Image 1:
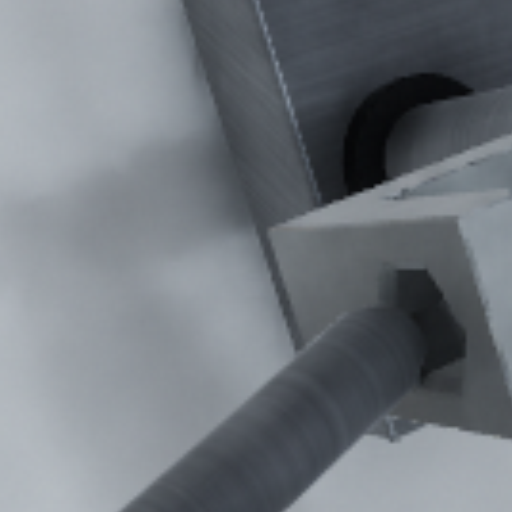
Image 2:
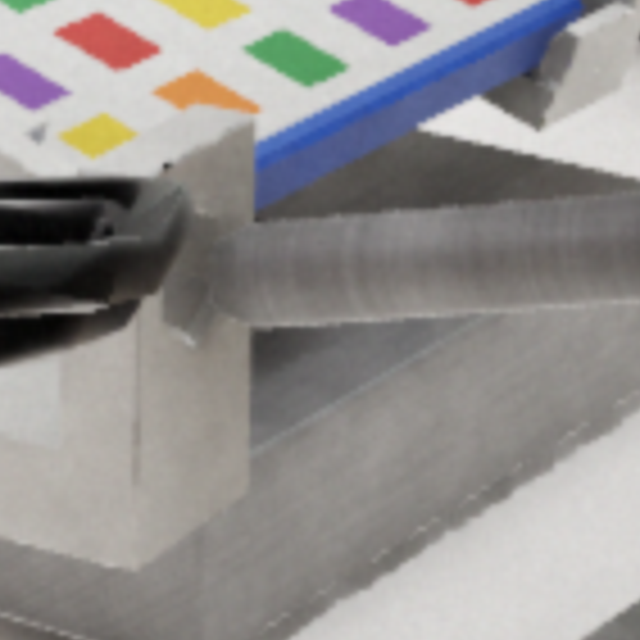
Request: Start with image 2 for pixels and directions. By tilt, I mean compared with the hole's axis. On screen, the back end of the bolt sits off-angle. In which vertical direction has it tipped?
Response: Up
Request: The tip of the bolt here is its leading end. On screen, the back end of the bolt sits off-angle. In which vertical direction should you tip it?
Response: Down
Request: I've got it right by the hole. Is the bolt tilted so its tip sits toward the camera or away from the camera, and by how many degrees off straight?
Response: Tip toward the camera, 7°
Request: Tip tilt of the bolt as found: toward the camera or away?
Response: As found, the tip is tilted 7° toward the camera.
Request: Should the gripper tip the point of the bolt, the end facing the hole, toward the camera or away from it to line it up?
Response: Away from it
